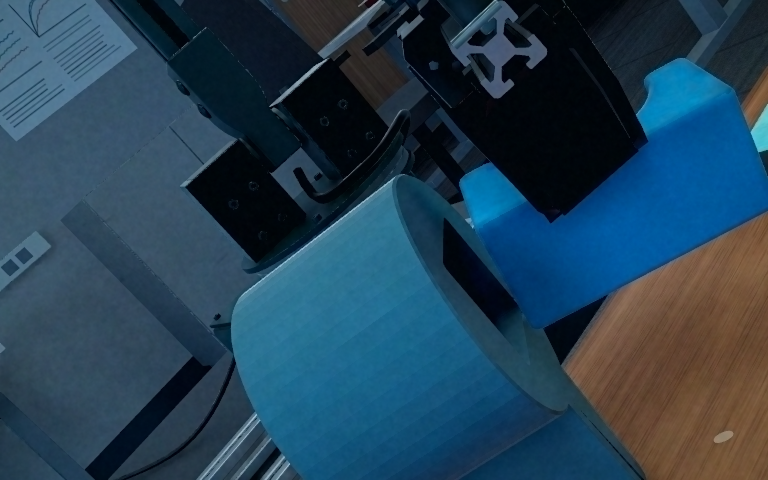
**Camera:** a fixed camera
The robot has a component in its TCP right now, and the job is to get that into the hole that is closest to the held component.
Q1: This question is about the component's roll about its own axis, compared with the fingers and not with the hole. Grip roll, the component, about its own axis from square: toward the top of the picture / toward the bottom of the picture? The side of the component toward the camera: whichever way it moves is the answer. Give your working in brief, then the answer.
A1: Across its leading end, its midline runs from (463, 202) to (521, 302)
Square in the fingers, that would run from (462, 199) to (522, 305)
So it's rolled about 7° toward the bottom of the picture
Final answer: Down

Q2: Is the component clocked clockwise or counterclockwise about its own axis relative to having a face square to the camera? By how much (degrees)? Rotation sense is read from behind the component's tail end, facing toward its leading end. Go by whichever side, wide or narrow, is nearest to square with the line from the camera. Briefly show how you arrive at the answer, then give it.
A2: Across its leading end, its midline runs from (463, 202) to (521, 302)
Square to the camera, that would run from (463, 196) to (524, 312)
So it's rolled about 28° counterclockwise
Final answer: 28 degrees counterclockwise

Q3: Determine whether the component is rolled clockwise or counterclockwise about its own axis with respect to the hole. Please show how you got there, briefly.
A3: Across its leading end, its midline runs from (463, 202) to (521, 302)
Matched to the hole, that would run from (462, 199) to (522, 306)
So it's rolled about 8° counterclockwise
Final answer: Counterclockwise

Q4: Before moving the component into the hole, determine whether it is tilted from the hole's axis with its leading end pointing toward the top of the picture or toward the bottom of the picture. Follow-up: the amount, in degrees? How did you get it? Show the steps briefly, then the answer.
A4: Leading end at (493, 253)
50 mm back along its center line: (696, 149)
If it were straight, that would be at (682, 120)
The difference has a component of 31.9 px toward the bottom of the picture
At about 4.65 px/mm, that's 31.9 / 4.65 = 6.9 mm
Its tail end leans asin(6.9 / 50) = 8° that way, so its leading end points toward the top of the picture
Final answer: 8 degrees up

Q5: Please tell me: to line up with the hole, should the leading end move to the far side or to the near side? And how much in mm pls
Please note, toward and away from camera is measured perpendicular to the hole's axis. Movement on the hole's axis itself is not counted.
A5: 0.7 mm to the near side

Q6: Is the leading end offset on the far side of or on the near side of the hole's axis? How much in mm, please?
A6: 0.7 mm to the far side

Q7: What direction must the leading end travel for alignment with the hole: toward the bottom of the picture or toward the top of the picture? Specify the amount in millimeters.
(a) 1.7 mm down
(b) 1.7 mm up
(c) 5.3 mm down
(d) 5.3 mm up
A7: c

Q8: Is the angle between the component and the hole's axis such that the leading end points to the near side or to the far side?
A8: Near side

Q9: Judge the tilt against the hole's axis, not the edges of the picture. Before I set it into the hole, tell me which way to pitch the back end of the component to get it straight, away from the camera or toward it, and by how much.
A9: Toward the camera by 7°

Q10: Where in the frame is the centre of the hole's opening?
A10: (485, 288)

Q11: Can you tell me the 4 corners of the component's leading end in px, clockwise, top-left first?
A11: (455, 178), (509, 273), (534, 335), (473, 229)

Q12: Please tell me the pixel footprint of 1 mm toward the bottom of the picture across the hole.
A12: 4.4

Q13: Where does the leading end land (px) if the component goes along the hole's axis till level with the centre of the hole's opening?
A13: (472, 268)

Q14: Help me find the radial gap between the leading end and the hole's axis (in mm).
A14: 5.3
